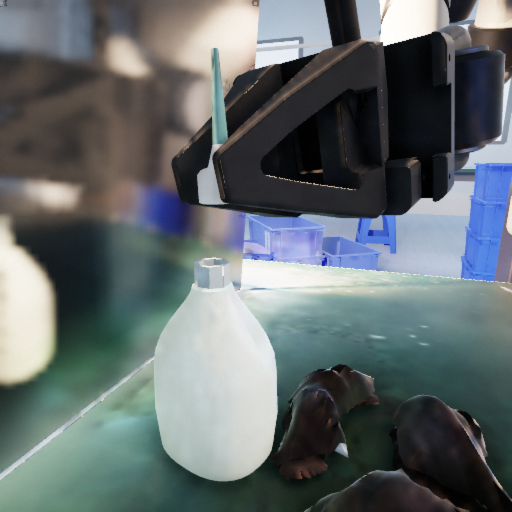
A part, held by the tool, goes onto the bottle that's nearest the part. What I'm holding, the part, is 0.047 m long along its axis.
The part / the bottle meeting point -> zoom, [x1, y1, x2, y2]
[70, 0, 370, 300]
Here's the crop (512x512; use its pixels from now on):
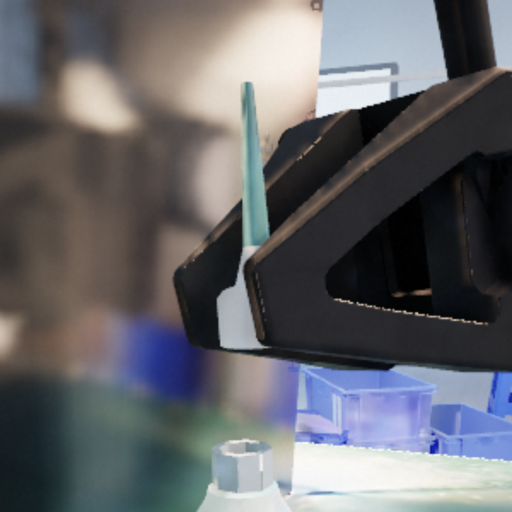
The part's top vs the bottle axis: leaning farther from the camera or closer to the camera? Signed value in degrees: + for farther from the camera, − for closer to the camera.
+3
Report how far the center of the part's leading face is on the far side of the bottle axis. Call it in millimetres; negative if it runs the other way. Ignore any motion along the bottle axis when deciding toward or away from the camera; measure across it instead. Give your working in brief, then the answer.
Lower end at (262, 345), bottle at (241, 447)
Gap along the axis ≈ 20.7 mm
Pushed straight on, it lands at (264, 448)
Its miss has a component of 1.4 px closer to the camera
Scale that way ≈ 1.33 px/mm
Offset = 1.4 / 1.33 = 1.1 mm
Answer: -1.1
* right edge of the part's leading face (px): (304, 343)
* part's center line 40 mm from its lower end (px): (249, 123)
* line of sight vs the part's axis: 86 degrees
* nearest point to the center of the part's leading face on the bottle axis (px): (239, 345)
